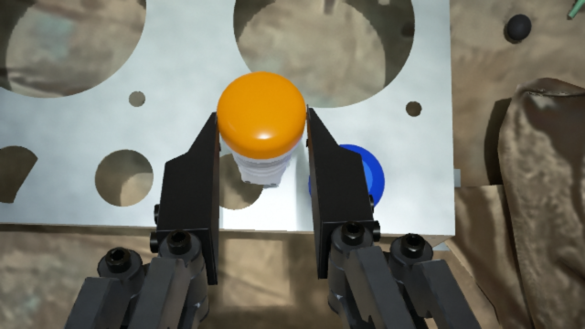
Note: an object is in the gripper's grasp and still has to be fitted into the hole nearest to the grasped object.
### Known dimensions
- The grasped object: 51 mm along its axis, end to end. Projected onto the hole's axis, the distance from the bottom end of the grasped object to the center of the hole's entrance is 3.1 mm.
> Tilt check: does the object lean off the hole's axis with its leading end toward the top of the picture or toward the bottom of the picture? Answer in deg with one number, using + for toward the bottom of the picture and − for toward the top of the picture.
12
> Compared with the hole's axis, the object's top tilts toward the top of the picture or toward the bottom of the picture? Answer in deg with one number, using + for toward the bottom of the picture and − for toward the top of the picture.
-12
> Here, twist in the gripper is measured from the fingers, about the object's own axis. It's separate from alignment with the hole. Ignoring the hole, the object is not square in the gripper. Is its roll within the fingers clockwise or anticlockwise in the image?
Clockwise
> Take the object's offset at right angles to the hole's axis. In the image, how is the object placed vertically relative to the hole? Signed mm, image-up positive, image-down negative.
+3.2 mm
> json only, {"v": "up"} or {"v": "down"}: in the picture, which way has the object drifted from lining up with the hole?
{"v": "up"}
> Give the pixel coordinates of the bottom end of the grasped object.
(262, 171)
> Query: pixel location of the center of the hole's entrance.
(235, 181)
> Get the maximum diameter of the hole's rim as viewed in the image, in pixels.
58 px
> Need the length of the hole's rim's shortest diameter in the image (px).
57 px
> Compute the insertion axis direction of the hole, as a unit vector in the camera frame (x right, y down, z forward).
[-0.04, 0.20, 0.98]
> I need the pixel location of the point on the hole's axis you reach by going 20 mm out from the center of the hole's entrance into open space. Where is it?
(232, 171)
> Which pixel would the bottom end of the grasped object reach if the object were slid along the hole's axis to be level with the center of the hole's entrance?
(262, 173)
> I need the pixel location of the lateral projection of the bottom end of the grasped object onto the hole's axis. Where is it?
(234, 179)
